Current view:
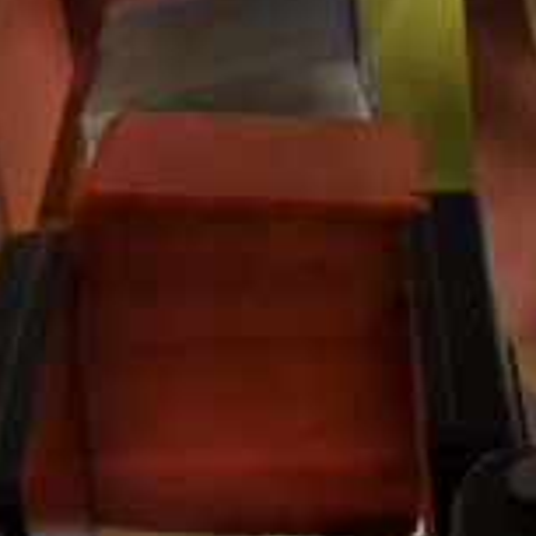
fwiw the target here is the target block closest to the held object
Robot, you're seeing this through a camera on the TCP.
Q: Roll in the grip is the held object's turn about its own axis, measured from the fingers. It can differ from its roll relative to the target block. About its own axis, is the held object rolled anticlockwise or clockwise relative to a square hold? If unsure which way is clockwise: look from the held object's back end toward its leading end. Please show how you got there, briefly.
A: Across its leading end, its midline runs from (105, 255) to (413, 267)
Square in the fingers, that would run from (105, 272) to (413, 250)
So it's rolled about 7° clockwise
Answer: Clockwise

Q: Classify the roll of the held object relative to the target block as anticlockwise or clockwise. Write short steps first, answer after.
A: Across its leading end, its midline runs from (105, 255) to (413, 267)
Matched to the target block, that would run from (108, 288) to (411, 233)
So it's rolled about 13° clockwise
Answer: Clockwise

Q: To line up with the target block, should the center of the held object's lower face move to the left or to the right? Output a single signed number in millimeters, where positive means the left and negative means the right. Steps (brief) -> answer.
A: Leading end at (259, 261), target block at (234, 164)
Gap along the axis ≈ 19.7 mm
Pushed straight on, it lands at (262, 165)
Its miss has a component of 28.1 px to the right
Scale that way ≈ 9.63 px/mm
Offset = 28.1 / 9.63 = 2.9 mm
Answer: 2.9

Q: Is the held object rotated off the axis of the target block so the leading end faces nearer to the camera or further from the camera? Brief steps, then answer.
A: If it were straight, the held object would be seen about 30° from end-on
It's seen about 19° from end-on
Its back end leans 30 - 19 = 11° nearer to the camera, so its leading end points further from the camera
Answer: Further

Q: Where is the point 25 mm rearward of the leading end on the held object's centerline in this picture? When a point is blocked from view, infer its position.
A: (250, 357)

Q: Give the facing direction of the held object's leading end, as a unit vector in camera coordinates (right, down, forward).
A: [0.03, -0.20, 0.98]

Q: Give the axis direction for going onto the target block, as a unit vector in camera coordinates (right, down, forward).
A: [0.01, -0.40, 0.92]

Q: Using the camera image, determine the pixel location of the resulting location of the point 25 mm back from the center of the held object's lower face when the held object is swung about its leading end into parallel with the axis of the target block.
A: (254, 413)

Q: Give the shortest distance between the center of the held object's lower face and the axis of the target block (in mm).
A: 2.9 mm
